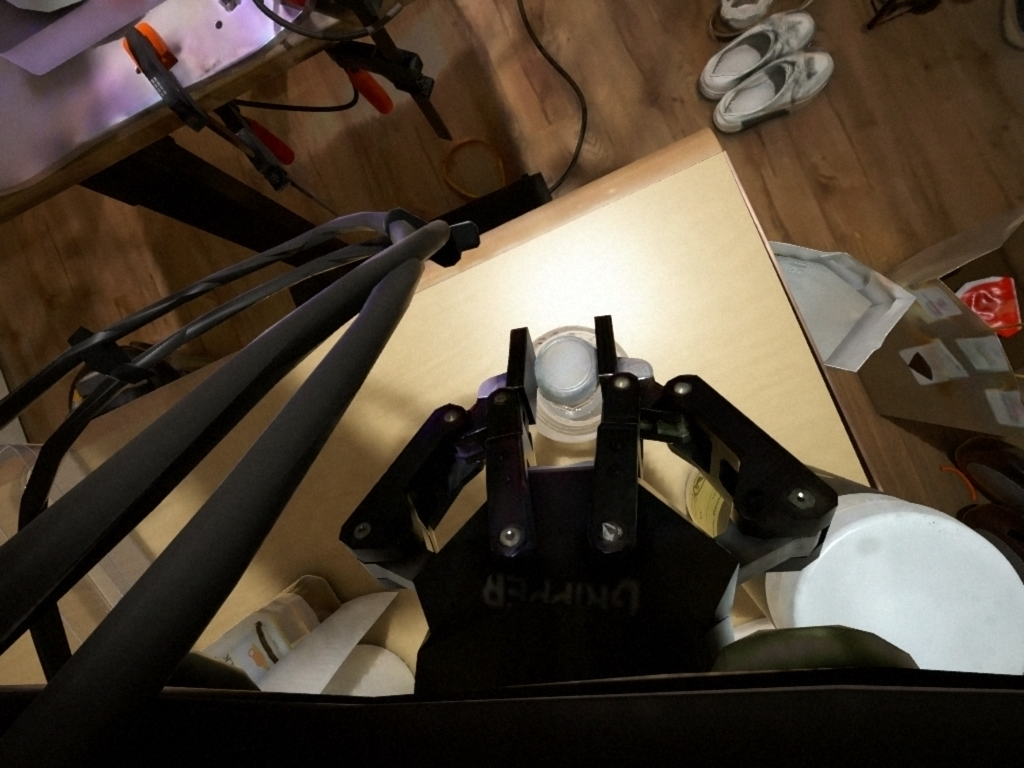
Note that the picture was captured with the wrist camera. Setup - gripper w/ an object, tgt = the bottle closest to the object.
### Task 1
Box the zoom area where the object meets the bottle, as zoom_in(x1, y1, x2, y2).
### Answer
zoom_in(490, 300, 650, 460)
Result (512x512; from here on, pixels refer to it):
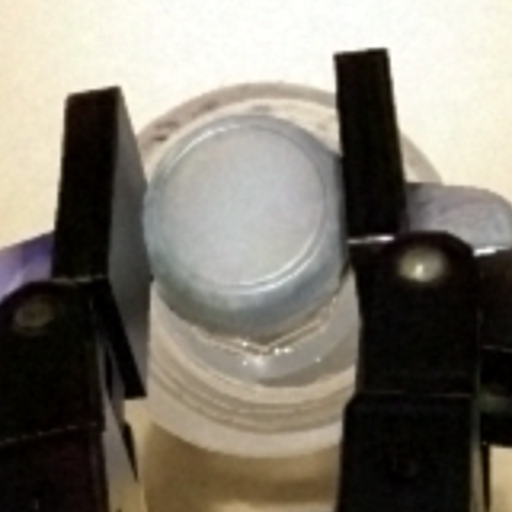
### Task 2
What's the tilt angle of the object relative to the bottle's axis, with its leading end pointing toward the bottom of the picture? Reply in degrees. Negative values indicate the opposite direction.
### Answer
15
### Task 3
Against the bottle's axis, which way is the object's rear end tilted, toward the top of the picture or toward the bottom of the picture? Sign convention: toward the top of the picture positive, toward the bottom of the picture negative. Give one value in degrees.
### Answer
15
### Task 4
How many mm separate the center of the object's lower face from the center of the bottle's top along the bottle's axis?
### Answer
Unclear when looking along the axis: probably 0 to 21 mm. A look from the side would help.
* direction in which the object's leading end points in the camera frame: [0.23, 0.25, 0.94]
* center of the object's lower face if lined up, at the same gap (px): (254, 272)
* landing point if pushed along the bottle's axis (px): (253, 231)
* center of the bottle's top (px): (256, 271)
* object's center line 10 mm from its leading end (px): (241, 210)
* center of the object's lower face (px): (251, 231)
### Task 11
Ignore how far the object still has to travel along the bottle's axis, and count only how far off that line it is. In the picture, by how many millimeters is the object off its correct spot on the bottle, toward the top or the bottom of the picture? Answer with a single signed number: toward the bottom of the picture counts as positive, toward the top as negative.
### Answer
-5.5 mm
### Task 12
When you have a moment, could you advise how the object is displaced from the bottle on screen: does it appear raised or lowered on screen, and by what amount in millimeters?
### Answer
Raised, 5.5 mm
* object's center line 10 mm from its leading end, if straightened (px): (248, 230)
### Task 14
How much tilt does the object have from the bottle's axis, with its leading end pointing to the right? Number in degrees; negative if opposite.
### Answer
5
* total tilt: 16 degrees
